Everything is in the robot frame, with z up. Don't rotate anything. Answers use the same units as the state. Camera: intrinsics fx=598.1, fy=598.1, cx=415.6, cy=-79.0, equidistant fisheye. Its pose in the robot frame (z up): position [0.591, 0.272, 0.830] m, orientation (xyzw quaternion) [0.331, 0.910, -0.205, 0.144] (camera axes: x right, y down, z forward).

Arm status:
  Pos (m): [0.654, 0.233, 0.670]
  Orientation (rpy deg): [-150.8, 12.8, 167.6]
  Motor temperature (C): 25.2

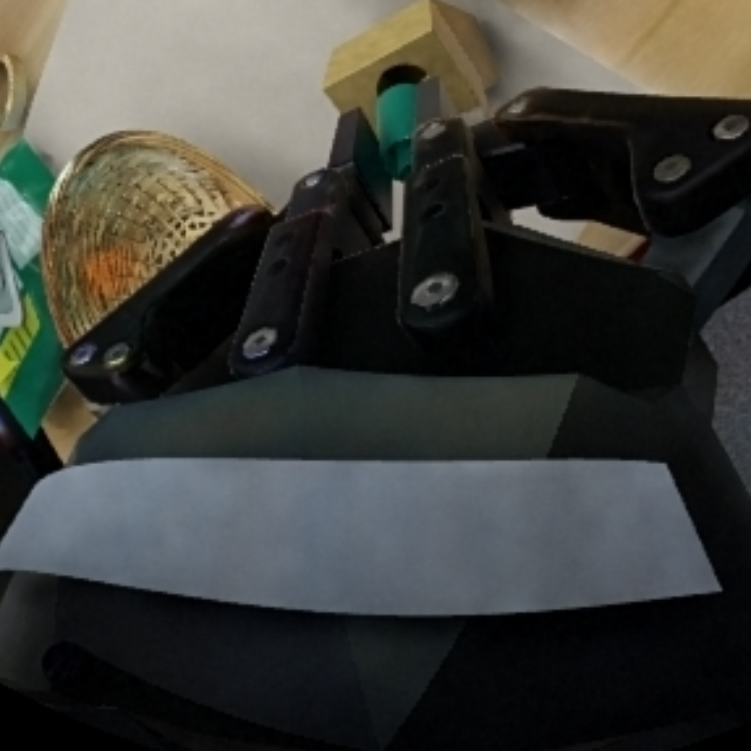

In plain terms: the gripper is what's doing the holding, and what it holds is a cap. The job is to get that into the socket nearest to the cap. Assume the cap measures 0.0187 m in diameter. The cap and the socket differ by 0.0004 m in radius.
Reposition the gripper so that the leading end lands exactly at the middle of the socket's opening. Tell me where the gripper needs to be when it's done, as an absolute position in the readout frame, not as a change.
[0.654, 0.225, 0.660]
